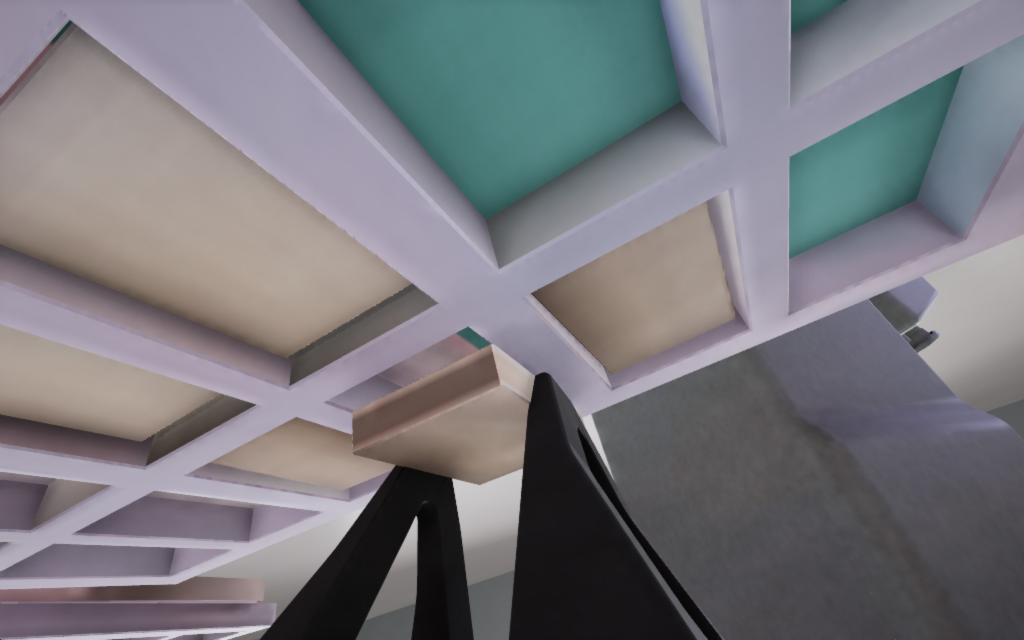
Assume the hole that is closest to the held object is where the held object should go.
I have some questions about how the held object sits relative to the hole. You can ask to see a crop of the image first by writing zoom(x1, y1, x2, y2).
zoom(230, 160, 670, 600)
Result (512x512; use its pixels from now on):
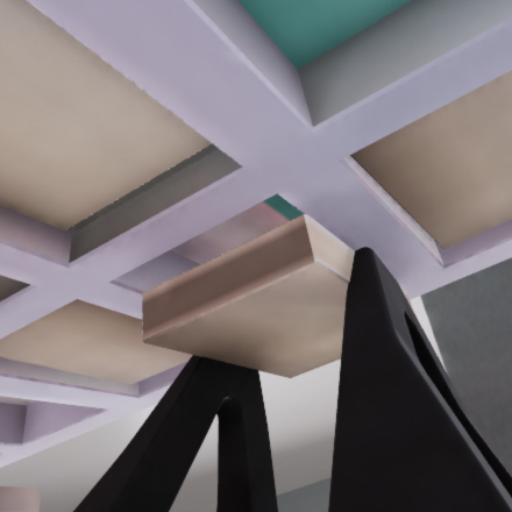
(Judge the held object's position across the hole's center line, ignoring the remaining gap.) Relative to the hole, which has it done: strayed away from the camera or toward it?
toward
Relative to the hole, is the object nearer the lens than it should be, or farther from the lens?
Nearer
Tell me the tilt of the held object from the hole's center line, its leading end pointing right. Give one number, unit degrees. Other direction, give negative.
-1
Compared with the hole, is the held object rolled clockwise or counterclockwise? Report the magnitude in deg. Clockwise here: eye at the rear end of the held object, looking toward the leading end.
Clockwise, 1 deg
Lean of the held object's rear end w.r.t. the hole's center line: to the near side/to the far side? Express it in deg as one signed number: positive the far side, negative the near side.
2
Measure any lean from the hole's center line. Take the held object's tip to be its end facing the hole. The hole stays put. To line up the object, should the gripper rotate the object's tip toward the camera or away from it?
Rotate the tip 2° away from the camera.
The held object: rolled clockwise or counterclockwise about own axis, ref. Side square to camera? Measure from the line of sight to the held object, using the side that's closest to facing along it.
Counterclockwise
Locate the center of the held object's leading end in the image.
(292, 291)
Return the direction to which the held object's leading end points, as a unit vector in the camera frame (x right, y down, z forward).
[-0.22, -0.80, 0.56]
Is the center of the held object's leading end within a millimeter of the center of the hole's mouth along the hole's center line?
No
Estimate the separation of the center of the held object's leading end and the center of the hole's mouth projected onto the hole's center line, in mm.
4 mm
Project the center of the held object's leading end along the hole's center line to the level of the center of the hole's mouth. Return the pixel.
(289, 276)
